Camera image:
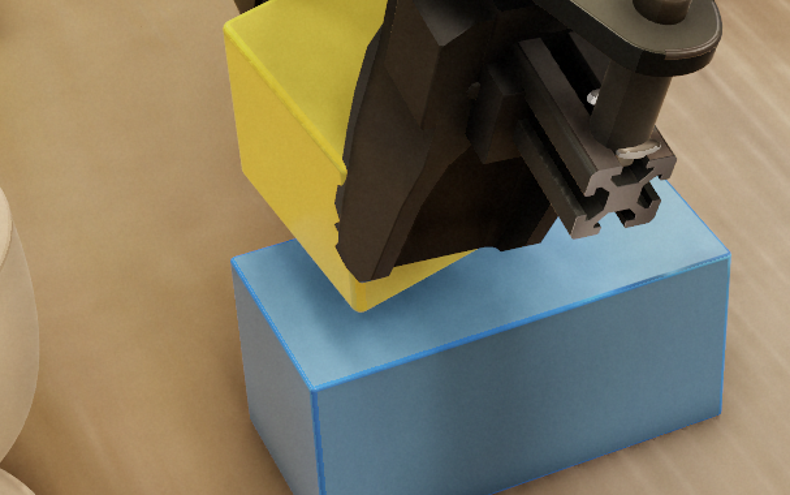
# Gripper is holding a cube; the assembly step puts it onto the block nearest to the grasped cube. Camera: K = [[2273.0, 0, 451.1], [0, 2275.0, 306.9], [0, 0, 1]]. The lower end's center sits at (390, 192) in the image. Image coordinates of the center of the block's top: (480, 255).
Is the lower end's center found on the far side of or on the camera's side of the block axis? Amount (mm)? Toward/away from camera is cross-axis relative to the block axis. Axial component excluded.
Far side, 2.8 mm
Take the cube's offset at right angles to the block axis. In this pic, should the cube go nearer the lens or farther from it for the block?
Nearer
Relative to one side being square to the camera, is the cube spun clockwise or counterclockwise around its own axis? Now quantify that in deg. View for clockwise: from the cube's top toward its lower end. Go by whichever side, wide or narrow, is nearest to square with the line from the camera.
Counterclockwise, 31.0°
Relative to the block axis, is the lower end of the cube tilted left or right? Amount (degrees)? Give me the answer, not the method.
Left, 0.6°
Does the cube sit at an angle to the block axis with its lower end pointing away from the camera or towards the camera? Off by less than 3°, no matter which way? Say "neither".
Away
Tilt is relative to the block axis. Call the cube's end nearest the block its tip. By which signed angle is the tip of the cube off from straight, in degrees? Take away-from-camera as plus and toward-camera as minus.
+14.4°
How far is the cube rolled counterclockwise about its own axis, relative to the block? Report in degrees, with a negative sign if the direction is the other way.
9.6
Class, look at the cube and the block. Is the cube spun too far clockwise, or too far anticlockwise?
anticlockwise
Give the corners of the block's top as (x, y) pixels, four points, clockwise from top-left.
(227, 256), (630, 135), (735, 253), (308, 392)
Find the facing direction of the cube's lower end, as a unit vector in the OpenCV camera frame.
[0.01, 0.57, 0.82]
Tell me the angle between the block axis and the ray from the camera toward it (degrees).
50.7°
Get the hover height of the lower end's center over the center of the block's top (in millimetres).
9.2 mm
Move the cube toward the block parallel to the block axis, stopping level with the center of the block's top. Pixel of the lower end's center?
(393, 246)
